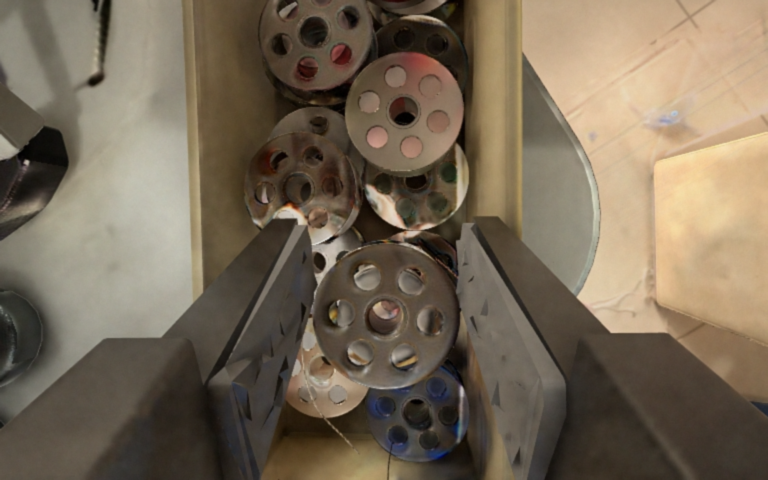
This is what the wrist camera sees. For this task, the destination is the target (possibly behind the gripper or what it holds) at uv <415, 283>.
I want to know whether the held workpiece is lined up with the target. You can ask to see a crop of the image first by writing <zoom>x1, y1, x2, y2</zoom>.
<zoom>280, 150, 510, 380</zoom>
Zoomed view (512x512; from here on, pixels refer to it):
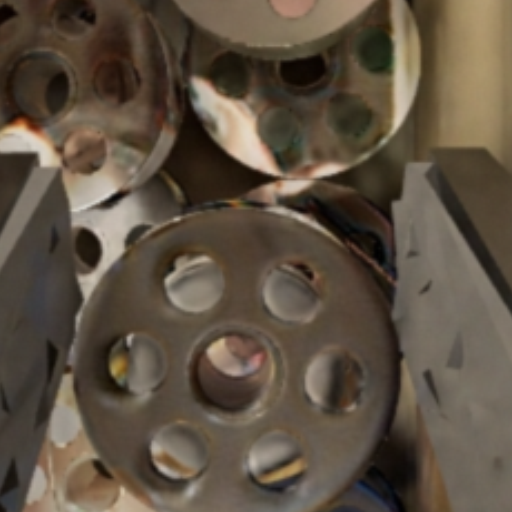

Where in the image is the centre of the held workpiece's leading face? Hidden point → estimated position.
(237, 342)

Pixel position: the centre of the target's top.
(302, 296)

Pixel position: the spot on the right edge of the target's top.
(423, 297)

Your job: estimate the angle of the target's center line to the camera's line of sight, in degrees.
8

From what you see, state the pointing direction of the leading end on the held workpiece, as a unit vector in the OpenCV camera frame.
[0.02, -0.06, 1.00]

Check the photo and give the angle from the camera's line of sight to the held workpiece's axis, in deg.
13

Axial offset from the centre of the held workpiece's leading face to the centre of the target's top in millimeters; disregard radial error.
Can't tell exactly when looking along the axis: roughly 9 to 20 mm. A side view would help.

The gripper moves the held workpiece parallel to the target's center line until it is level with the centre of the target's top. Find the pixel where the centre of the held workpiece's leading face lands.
(250, 312)

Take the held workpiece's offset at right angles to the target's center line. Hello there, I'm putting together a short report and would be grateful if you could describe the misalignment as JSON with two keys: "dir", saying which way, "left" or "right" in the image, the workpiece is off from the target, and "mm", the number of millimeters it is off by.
{"dir": "left", "mm": 5.8}

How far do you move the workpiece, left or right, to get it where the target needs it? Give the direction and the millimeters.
5.8 mm right

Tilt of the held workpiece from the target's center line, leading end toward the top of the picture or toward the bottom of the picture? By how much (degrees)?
2° up

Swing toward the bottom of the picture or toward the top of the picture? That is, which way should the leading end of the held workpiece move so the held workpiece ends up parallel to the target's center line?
down

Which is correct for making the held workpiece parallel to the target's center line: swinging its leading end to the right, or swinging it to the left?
right
